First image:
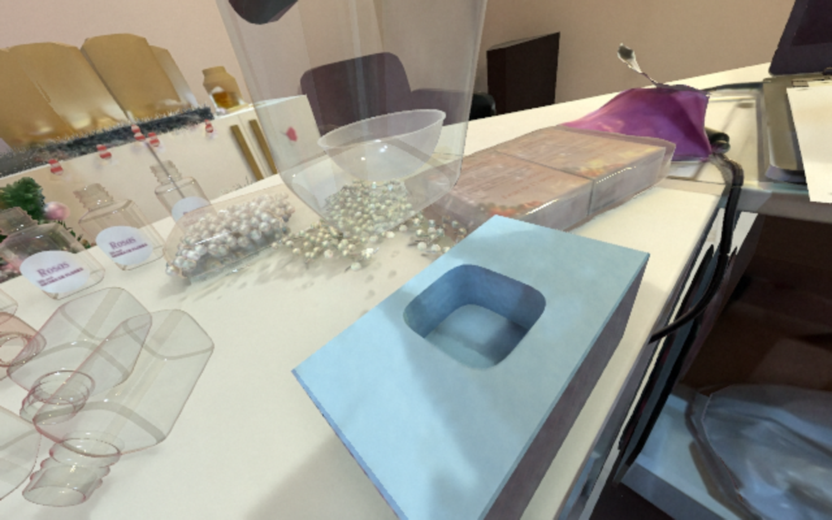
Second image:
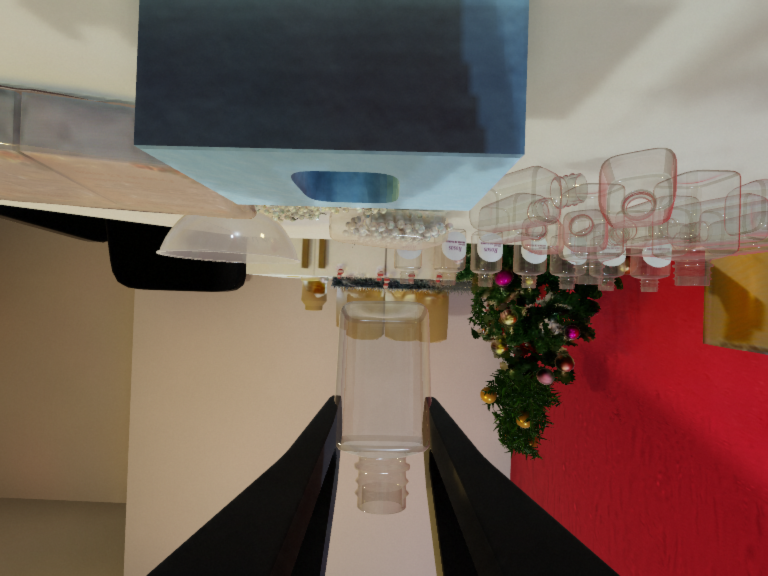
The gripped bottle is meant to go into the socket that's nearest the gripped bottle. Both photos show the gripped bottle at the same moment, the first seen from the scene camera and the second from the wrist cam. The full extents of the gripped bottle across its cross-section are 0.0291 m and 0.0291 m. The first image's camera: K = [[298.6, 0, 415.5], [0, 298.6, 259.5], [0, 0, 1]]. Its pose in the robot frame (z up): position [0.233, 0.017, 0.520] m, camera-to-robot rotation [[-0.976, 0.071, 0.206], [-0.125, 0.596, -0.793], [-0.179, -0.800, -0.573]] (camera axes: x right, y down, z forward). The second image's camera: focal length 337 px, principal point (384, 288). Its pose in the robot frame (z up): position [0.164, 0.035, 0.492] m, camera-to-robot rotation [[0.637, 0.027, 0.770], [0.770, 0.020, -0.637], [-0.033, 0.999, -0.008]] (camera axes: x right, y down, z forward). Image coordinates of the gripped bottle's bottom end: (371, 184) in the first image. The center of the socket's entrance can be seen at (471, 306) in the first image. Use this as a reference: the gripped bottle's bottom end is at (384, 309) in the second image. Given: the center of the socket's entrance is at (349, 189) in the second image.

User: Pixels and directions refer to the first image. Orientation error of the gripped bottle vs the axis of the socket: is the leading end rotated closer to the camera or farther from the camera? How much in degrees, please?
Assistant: Farther, 15°
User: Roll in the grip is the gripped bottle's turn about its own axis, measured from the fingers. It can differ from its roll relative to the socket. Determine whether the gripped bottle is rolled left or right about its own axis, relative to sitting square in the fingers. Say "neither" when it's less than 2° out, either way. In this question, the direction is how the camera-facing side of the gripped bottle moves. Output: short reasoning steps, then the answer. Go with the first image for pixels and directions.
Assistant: Across its leading end, its midline runs from (312, 214) to (419, 159)
Square in the fingers, that would run from (311, 213) to (420, 160)
So it's rolled about 1° right
So: neither
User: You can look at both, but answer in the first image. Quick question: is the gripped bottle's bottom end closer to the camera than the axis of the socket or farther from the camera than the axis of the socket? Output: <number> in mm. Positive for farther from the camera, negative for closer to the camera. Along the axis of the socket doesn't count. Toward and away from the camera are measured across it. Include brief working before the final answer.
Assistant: The first image: leading end at (371, 184), socket at (471, 306)
The second image: leading end at (384, 309), socket at (349, 189)
Let g be the gap along the axis, d the offset away from the first image's camera, and s the offset to the right in the first image
s ≈ -17.4 mm
In the first image it looks 26.0 mm out along the axis: 0.7 g + 0.7 d + 0.11 s = 26.0
In the second image it looks 39.2 mm out along the axis: 0.96 g + 0.24 d - 0.15 s = 39.2
Solving: g = 37.5 mm, d = 2.4 mm
So: 2.4
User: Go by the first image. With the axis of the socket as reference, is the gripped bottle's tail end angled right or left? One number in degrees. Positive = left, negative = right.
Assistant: -10
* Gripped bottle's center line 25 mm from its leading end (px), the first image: (356, 33)
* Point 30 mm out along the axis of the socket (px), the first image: (461, 205)
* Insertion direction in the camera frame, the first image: [0.18, 0.80, 0.57]
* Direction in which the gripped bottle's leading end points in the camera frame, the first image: [-0.03, 0.65, 0.76]
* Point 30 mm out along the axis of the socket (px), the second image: (345, 286)
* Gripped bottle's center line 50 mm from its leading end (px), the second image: (381, 471)
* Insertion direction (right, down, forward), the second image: [0.03, -1.00, 0.01]
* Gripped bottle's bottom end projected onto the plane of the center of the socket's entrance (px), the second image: (388, 201)
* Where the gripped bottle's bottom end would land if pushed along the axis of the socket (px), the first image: (407, 312)
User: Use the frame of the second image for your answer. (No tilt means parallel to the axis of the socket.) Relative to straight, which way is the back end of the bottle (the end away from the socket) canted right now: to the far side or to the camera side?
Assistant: Camera side
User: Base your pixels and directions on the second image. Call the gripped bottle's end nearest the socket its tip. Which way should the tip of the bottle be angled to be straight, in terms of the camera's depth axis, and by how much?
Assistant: Toward the camera, 18°
